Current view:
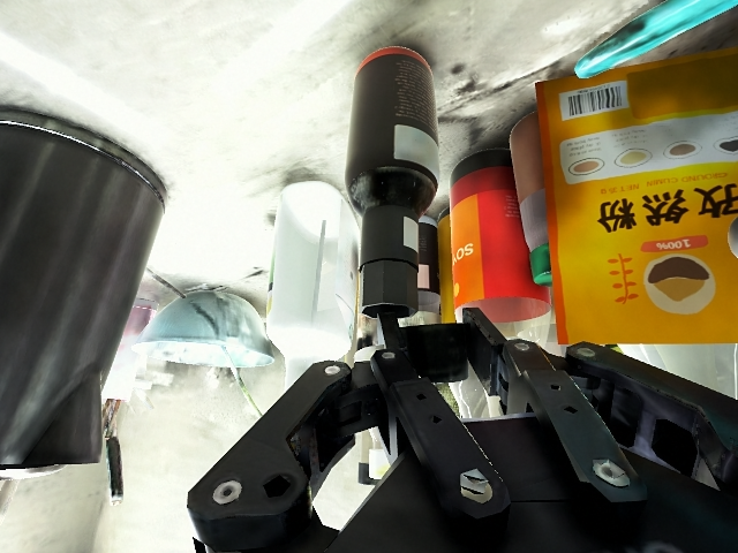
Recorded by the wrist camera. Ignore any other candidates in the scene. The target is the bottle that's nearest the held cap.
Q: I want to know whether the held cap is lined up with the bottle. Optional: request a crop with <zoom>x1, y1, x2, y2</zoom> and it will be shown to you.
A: <zoom>300, 200, 550, 450</zoom>
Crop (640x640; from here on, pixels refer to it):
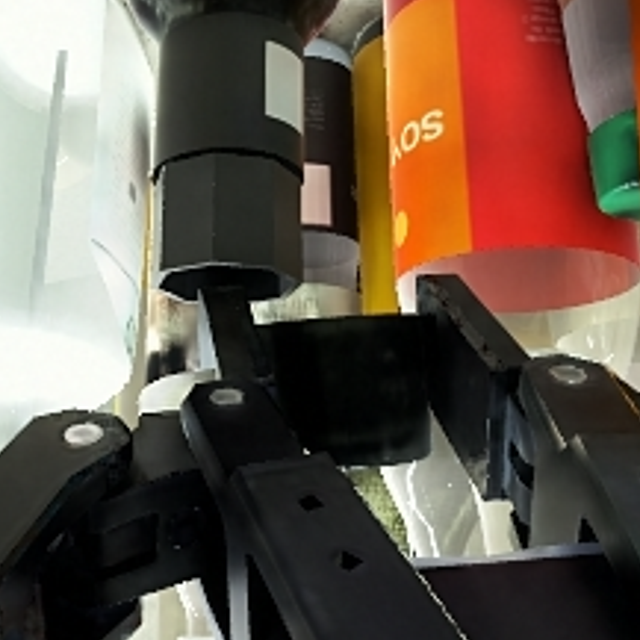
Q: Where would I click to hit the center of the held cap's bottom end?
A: [324, 321]
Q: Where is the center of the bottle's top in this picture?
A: [225, 285]
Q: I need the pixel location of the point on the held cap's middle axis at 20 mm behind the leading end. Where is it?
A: [336, 436]
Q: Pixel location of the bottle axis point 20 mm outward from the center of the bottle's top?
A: [224, 393]
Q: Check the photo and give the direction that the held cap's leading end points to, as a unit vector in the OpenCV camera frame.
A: [-0.08, -0.98, 0.18]
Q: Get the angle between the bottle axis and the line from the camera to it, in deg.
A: 73 degrees
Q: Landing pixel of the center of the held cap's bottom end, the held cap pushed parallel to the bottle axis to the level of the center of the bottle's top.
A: [323, 280]
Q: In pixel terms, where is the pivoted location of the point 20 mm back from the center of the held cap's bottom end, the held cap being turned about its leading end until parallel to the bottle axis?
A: [327, 435]
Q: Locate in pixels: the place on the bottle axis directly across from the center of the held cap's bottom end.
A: [224, 325]
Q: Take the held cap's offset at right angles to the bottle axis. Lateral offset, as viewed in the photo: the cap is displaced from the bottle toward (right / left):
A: Right
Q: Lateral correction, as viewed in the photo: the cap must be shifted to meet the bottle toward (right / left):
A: Left
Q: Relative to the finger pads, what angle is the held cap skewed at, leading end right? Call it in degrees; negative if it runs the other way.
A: -1
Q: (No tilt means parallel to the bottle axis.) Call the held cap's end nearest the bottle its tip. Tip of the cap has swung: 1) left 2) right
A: 1
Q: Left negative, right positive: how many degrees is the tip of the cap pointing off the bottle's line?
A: -5°
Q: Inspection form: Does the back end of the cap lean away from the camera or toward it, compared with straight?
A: The back end leans 12° away from the camera.
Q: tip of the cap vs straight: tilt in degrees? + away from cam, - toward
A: -12°
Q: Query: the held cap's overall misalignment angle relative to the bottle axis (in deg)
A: 13 degrees
